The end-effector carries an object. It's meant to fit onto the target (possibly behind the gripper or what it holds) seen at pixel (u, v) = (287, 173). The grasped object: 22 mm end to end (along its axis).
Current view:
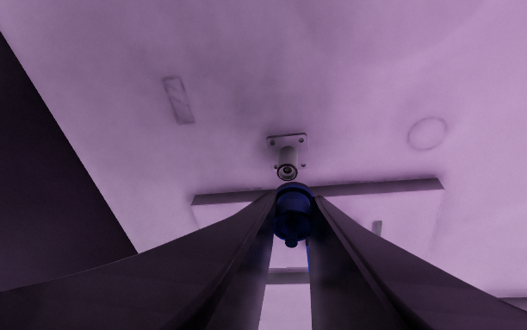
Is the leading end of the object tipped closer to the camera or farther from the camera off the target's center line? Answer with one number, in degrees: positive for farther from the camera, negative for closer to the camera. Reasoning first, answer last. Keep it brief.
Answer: If it were straight, the object would be seen about 39° from end-on
It's seen about 37° from end-on
Its tail end leans 39 - 37 = 2° closer to the camera, so its leading end points farther from the camera
Answer: 2
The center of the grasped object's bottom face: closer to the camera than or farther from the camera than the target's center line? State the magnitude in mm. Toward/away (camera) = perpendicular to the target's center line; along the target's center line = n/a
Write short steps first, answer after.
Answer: Leading end at (293, 198), target at (287, 173)
Gap along the axis ≈ 17.7 mm
Pushed straight on, it lands at (294, 169)
Its miss has a component of 3.5 px closer to the camera
Scale that way ≈ 2.09 px/mm
Offset = 3.5 / 2.09 = 1.7 mm
Answer: closer, 1.7 mm
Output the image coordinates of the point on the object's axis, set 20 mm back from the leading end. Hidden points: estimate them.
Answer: (291, 238)
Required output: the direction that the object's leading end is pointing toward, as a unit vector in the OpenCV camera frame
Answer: [0.10, -0.59, 0.80]
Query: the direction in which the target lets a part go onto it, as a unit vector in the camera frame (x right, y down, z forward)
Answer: [0.08, -0.61, 0.78]
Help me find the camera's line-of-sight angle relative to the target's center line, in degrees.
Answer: 34 deg
